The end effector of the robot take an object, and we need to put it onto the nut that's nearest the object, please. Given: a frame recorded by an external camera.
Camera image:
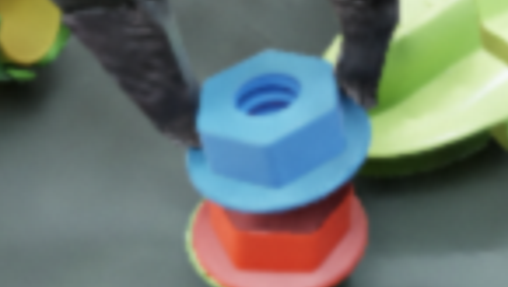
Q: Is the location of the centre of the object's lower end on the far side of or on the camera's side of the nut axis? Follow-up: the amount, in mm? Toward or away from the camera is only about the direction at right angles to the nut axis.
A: Far side, 2.6 mm
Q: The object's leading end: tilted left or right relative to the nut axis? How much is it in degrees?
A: Right, 11 degrees
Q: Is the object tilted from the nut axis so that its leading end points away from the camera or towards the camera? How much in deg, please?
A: Away, 1 degree
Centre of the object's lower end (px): (281, 146)
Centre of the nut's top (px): (281, 183)
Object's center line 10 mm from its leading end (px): (270, 105)
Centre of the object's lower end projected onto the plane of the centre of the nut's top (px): (281, 174)
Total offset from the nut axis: 2.6 mm
